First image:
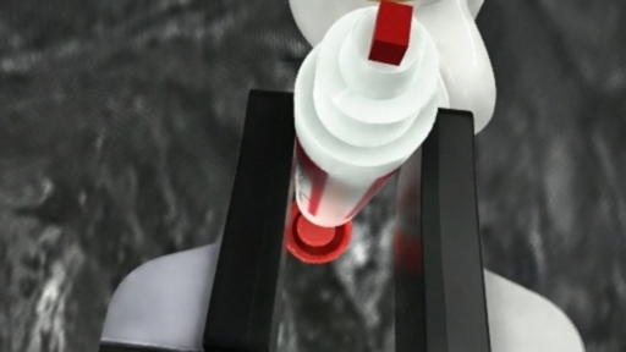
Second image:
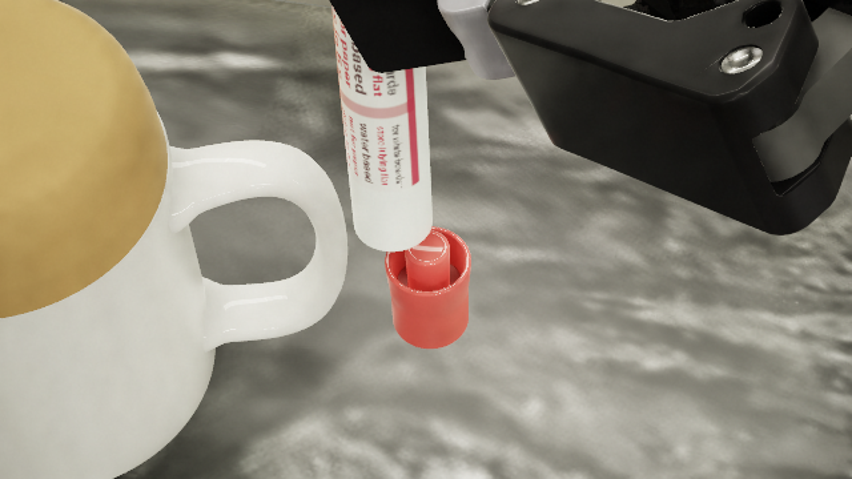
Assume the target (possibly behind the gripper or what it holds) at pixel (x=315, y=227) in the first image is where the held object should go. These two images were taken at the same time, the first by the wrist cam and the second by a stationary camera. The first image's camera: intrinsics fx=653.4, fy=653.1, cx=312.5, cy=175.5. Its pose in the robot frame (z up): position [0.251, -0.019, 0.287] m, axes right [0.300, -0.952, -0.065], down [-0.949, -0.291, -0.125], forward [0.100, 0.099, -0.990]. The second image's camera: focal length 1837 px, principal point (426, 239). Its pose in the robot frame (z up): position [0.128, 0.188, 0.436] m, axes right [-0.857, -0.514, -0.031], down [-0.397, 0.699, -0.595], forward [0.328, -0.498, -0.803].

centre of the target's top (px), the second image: (427, 247)
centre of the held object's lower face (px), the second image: (393, 224)
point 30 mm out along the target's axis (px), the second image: (422, 158)
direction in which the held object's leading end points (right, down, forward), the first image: [-0.02, 0.15, 0.99]
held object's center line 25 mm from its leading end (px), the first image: (334, 179)
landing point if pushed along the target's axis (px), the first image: (329, 194)
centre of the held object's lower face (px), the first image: (328, 194)

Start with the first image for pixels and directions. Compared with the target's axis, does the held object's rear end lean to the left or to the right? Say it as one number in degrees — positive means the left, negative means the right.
-5

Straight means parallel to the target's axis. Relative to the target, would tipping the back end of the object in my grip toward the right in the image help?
No
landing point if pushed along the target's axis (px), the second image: (393, 227)
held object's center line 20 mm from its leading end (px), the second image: (388, 158)

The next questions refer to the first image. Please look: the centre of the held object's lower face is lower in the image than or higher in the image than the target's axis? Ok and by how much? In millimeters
8.3 mm higher

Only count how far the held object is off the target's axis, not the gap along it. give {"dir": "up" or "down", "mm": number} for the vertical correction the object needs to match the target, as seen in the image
{"dir": "down", "mm": 8.3}

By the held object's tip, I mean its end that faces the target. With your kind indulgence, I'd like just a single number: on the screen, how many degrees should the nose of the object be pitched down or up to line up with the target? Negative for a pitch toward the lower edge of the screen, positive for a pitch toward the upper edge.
+2°
